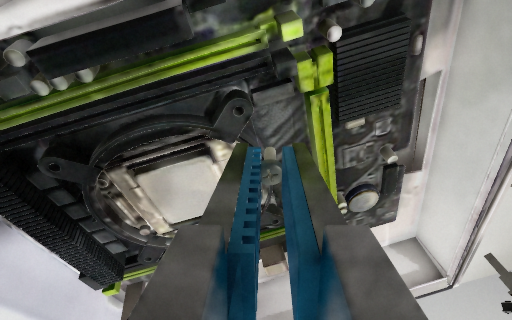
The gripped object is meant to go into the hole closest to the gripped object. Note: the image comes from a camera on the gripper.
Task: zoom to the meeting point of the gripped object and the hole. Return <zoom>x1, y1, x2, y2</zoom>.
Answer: <zoom>220, 80, 350, 210</zoom>
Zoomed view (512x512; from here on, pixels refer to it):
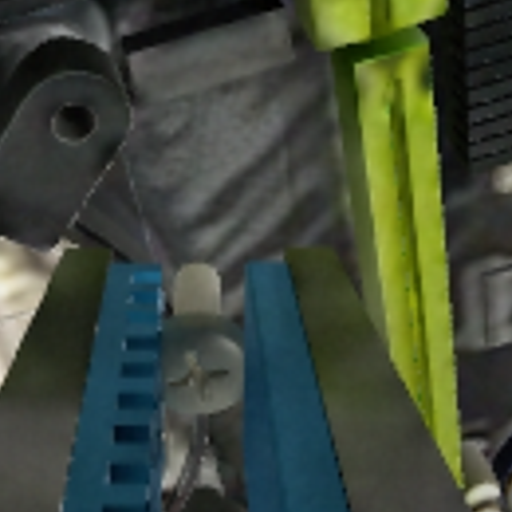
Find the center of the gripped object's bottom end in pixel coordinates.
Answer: (197, 280)
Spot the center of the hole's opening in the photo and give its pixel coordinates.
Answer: (74, 123)
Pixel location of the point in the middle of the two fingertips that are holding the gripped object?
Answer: (197, 354)
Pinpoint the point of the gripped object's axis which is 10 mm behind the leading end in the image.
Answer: (197, 340)
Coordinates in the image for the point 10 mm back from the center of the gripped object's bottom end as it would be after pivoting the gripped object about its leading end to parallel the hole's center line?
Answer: (222, 356)
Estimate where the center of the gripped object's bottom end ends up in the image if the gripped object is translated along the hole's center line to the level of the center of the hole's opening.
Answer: (148, 135)
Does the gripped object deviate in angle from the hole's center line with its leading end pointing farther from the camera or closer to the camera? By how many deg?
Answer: 12.5° farther
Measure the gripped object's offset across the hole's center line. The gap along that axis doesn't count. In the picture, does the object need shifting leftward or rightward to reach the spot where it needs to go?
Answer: It needs shifting leftward.
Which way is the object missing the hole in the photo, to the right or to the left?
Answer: It's missing it to the right.
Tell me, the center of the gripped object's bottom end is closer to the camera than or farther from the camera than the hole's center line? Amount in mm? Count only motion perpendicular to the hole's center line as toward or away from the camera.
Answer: 3.9 mm farther
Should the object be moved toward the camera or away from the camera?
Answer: toward the camera
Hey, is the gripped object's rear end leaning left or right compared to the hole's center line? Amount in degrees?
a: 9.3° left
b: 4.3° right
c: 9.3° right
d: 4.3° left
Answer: a
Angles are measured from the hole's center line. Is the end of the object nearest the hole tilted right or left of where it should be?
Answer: right
